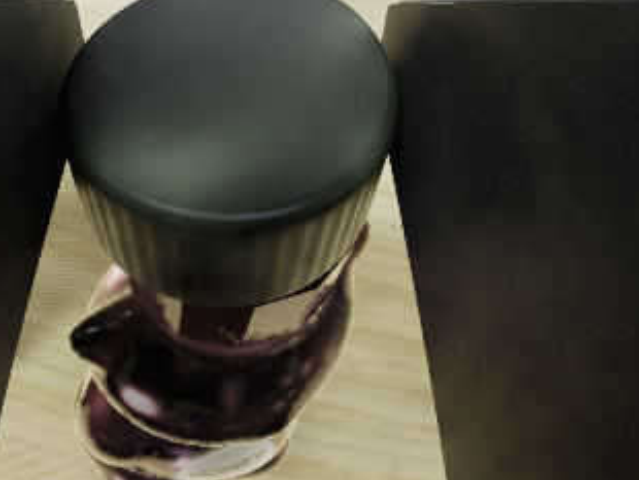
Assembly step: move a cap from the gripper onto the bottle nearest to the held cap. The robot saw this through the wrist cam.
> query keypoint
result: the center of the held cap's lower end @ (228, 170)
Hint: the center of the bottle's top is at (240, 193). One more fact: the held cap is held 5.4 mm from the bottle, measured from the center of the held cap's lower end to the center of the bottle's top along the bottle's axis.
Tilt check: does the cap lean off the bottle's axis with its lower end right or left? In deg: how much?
Right, 7 degrees

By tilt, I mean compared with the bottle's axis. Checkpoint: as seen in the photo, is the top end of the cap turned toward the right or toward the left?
left

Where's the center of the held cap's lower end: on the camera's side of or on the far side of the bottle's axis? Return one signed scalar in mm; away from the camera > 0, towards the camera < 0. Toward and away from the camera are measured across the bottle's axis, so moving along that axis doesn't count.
0

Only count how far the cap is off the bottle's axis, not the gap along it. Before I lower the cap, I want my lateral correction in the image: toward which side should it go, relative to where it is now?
The right.

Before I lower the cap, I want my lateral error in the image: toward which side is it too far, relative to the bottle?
The left.

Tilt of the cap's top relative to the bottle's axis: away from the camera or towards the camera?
Towards

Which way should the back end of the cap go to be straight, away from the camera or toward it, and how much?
Away from the camera, 5 degrees.
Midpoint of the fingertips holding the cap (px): (222, 30)
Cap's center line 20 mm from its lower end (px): (225, 75)
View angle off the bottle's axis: 33 degrees
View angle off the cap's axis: 31 degrees
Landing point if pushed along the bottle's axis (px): (224, 192)
